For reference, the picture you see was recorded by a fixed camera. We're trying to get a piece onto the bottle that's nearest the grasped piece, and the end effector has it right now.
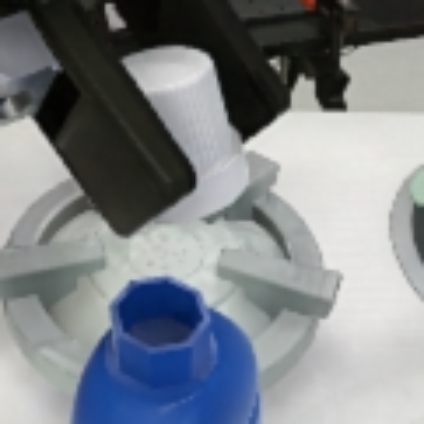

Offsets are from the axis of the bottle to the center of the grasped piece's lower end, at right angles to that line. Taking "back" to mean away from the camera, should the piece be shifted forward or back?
forward
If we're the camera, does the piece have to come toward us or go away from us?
toward us
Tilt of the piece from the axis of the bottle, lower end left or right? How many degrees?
Right, 13°
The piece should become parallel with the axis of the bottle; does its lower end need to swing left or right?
Left
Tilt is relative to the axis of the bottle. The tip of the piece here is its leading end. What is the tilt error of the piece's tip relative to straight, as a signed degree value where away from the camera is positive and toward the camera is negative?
-8°
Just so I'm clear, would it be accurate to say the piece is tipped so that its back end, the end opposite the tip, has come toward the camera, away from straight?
No
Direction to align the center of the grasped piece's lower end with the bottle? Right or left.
Left
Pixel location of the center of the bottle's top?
(159, 312)
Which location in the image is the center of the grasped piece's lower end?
(182, 185)
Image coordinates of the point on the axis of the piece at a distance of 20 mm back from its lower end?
(162, 85)
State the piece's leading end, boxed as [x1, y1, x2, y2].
[116, 150, 248, 225]
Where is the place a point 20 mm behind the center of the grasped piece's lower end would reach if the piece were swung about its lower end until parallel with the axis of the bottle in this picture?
(187, 92)
